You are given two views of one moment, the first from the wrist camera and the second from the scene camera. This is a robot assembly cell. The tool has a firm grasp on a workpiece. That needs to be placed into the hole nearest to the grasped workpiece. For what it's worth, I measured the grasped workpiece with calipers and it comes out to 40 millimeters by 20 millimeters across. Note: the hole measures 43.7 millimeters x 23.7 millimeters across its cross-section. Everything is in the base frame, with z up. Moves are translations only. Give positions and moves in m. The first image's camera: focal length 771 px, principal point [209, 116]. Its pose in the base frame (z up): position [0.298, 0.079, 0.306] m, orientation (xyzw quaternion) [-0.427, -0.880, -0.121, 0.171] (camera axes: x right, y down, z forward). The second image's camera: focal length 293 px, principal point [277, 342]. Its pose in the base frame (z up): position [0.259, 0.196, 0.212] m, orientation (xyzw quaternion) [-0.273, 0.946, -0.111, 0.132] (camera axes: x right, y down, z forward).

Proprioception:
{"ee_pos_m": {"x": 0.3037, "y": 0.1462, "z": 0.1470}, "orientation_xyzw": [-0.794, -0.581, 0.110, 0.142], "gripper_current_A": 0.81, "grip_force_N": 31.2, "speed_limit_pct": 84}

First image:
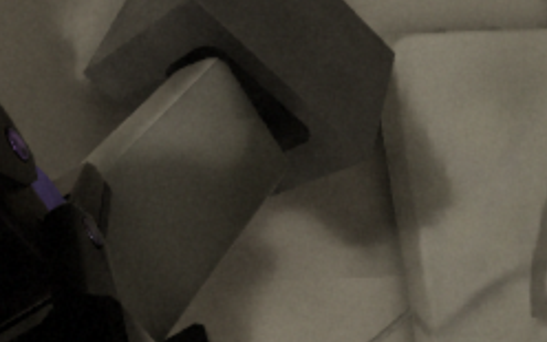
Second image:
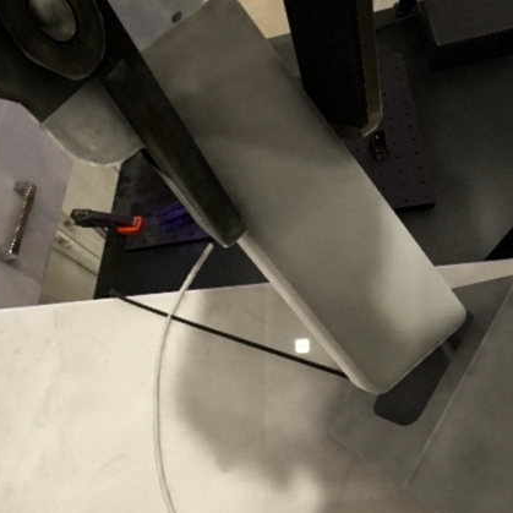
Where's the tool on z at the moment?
0.1470 m
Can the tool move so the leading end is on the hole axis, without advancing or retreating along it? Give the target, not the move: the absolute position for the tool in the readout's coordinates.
{"x": 0.3046, "y": 0.1463, "z": 0.1454}
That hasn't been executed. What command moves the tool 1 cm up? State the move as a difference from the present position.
{"x": 0.0000, "y": 0.0000, "z": 0.0100}
